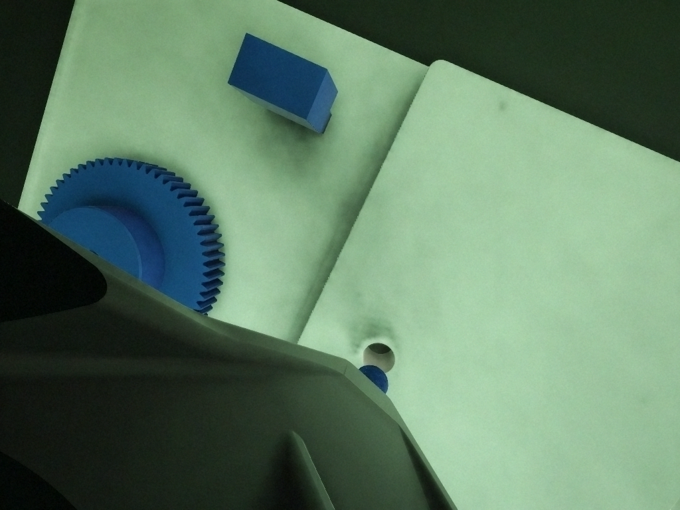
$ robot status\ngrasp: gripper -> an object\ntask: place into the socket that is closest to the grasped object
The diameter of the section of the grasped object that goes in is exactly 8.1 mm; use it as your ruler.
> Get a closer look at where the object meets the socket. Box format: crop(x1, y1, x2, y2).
crop(310, 290, 440, 420)
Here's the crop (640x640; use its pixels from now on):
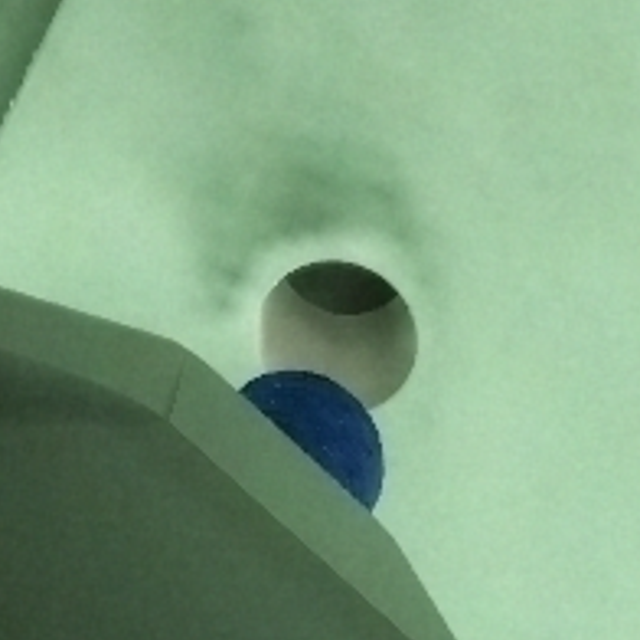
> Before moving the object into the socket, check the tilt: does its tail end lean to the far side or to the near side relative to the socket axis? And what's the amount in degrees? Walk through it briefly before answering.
Leading end at (298, 455)
10 mm back along its center line: (252, 533)
If it were straight, that would be at (281, 574)
The difference has a component of 33.1 px to the near side
At about 22.51 px/mm, that's 33.1 / 22.51 = 1.5 mm
Its tail end leans asin(1.5 / 10) = 9° that way, so its leading end points to the far side
Answer: 9° to the near side
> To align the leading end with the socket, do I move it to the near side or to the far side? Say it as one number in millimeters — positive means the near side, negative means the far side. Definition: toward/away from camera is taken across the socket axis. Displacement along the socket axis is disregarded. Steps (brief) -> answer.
Leading end at (298, 455), socket at (335, 339)
Gap along the axis ≈ 15.8 mm
Pushed straight in, it lands at (317, 316)
Its miss has a component of 19.2 px to the near side
Scale that way ≈ 16.95 px/mm
Offset = 19.2 / 16.95 = 1.1 mm
Answer: -1.1
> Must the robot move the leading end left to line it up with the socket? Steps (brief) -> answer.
Leading end at (298, 455), socket at (335, 339)
Gap along the axis ≈ 15.8 mm
Pushed straight in, it lands at (317, 316)
Its miss has a component of 20.5 px left
Scale that way ≈ 17.98 px/mm
Offset = 20.5 / 17.98 = 1.1 mm
Answer: No
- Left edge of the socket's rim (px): (256, 326)
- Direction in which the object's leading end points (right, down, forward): [0.27, 0.03, 0.96]
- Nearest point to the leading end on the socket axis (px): (319, 482)
